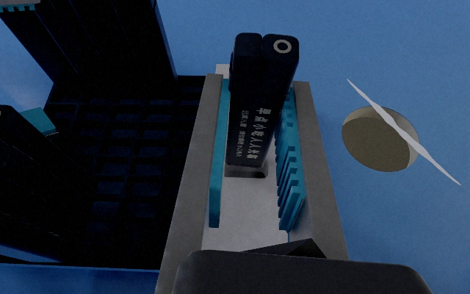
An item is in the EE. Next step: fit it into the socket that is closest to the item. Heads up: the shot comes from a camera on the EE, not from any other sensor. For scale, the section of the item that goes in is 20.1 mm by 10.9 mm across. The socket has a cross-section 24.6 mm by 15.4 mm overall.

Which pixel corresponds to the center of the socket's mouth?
(244, 164)
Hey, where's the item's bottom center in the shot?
(244, 157)
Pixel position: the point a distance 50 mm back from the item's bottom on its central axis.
(255, 101)
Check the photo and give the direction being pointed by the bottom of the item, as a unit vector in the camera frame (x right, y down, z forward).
[-0.05, 0.44, 0.89]
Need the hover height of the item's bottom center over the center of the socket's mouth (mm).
3 mm
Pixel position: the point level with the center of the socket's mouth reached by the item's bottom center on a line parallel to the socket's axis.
(244, 160)
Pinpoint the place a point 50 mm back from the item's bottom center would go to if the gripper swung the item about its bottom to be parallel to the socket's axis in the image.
(245, 98)
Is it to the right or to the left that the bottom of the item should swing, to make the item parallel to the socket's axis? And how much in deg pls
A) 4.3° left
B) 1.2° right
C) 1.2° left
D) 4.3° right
D
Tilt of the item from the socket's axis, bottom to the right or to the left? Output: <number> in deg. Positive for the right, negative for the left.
-4.3
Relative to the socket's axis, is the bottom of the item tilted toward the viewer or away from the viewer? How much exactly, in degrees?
Away, 1.5°
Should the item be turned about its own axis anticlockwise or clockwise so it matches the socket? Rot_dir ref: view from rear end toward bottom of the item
Anticlockwise
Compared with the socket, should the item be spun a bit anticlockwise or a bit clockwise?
anticlockwise
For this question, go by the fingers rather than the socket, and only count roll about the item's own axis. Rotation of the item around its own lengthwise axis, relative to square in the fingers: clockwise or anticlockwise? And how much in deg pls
Clockwise, 1.4°
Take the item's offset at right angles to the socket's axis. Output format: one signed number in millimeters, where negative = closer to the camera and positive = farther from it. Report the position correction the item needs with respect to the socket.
-2
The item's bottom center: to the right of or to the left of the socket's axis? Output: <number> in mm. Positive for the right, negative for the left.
0
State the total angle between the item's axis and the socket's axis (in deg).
4.5°
